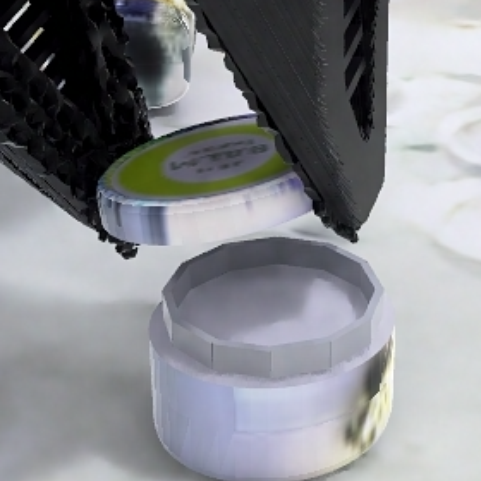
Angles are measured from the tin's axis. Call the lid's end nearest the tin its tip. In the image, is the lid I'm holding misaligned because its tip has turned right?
Yes

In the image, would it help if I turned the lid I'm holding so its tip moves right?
No

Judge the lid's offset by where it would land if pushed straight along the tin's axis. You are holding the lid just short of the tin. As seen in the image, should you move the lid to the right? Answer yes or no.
Yes

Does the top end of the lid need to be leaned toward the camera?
Yes

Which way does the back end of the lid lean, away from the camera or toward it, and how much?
Away from the camera, 6 degrees.

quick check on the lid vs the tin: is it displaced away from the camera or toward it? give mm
away from the camera, 11 mm
